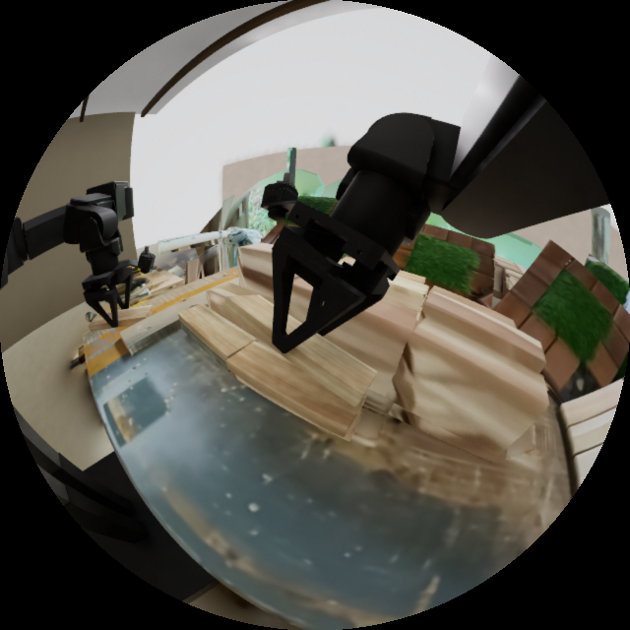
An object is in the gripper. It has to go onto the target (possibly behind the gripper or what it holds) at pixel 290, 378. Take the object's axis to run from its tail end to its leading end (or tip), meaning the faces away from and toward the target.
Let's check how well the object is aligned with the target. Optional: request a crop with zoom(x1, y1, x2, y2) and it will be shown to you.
zoom(170, 220, 440, 490)
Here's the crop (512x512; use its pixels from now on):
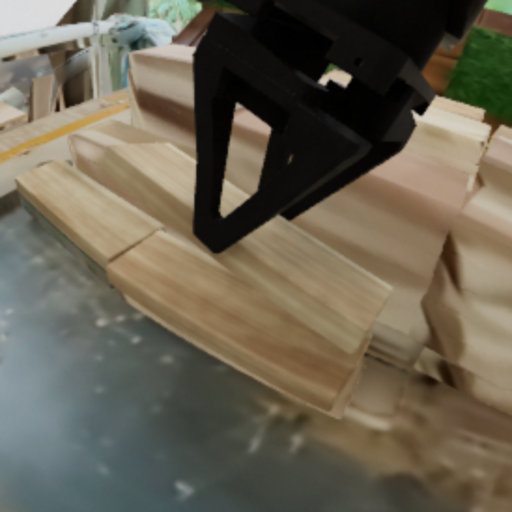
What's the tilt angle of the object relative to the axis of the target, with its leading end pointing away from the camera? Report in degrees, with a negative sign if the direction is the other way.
-9
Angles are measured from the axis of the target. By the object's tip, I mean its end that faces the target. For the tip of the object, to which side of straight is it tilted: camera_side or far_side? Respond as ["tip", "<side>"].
["tip", "camera_side"]
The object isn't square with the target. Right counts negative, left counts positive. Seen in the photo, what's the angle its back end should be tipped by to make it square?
21°
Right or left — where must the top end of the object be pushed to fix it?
It must be pushed to the left.
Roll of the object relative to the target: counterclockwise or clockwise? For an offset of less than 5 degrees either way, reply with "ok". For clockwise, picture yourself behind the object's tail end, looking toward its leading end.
ok
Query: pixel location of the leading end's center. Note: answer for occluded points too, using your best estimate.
x=233, y=240
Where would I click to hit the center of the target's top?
x=228, y=300
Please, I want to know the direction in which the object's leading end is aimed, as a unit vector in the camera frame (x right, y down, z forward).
[-0.40, 0.87, 0.30]
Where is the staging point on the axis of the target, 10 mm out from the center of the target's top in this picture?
x=228, y=287
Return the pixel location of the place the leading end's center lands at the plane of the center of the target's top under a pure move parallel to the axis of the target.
x=233, y=300
